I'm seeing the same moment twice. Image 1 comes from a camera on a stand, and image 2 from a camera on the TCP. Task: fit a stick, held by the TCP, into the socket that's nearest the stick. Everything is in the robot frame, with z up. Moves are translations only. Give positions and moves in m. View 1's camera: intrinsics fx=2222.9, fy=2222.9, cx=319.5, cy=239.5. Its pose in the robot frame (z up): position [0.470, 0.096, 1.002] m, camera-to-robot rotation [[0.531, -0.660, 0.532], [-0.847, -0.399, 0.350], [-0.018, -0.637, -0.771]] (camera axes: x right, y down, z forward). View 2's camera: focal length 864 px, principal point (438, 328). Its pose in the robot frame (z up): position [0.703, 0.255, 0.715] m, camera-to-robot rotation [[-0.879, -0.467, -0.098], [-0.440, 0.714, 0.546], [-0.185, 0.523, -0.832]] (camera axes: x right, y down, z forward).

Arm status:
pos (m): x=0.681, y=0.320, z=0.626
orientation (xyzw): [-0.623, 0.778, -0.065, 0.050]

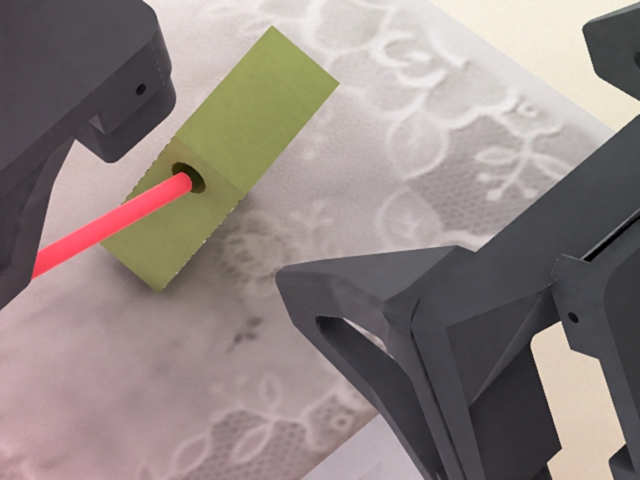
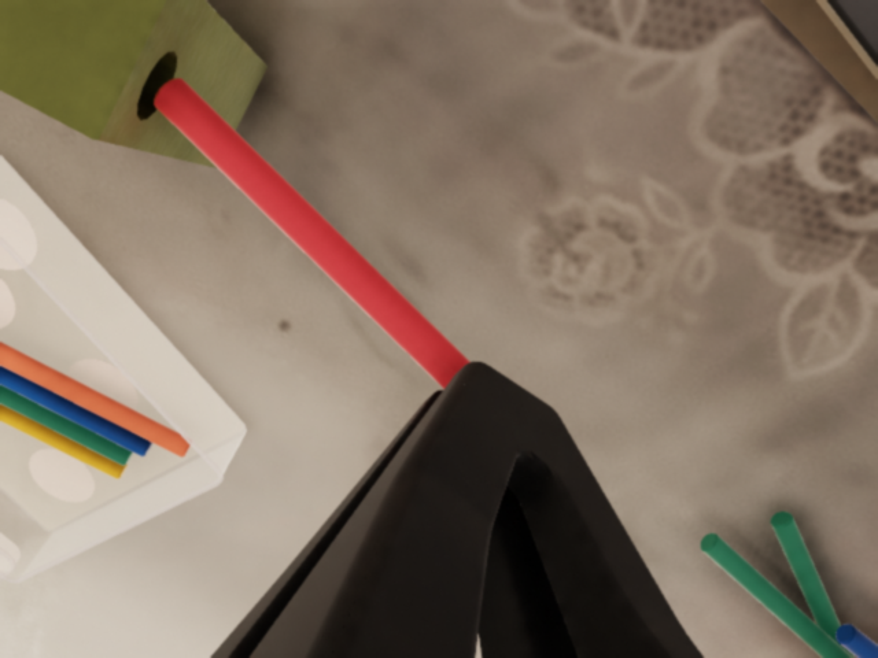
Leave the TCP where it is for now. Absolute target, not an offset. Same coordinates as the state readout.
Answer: x=0.681, y=0.320, z=0.626
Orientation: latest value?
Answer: [-0.623, 0.778, -0.065, 0.050]
